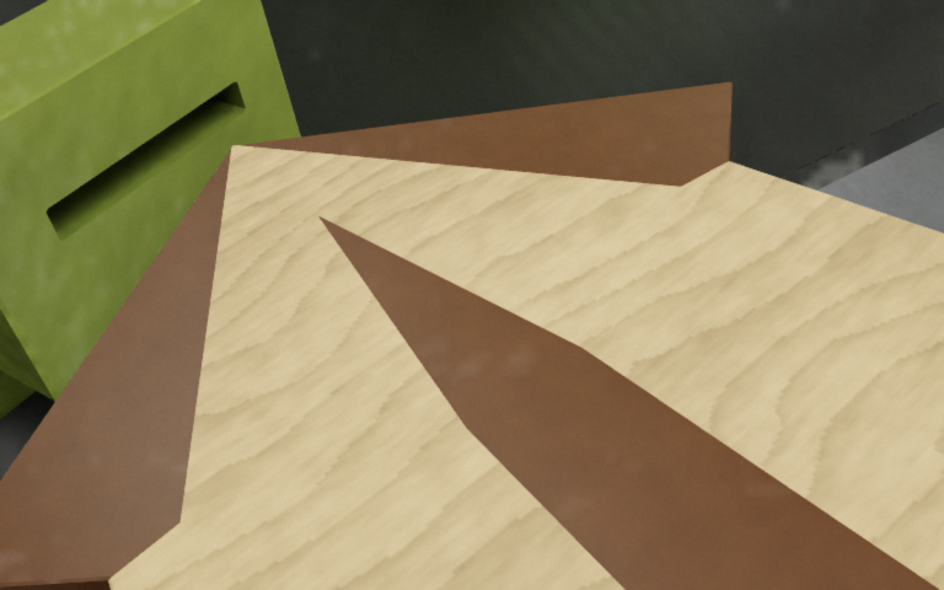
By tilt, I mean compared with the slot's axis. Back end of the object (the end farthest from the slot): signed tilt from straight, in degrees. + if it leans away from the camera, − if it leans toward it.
-8°
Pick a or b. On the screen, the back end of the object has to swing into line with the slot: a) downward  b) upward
b
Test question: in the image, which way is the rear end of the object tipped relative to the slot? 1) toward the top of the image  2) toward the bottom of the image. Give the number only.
2
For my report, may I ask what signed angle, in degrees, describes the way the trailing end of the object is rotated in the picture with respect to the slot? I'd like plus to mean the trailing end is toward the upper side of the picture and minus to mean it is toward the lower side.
-14°
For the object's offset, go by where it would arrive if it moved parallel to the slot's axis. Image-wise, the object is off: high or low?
High
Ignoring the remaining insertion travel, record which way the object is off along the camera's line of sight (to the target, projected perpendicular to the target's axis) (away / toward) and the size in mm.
Toward, 8.4 mm
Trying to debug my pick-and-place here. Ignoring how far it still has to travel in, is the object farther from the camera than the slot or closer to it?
Closer
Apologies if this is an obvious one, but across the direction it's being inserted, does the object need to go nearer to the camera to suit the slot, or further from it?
further
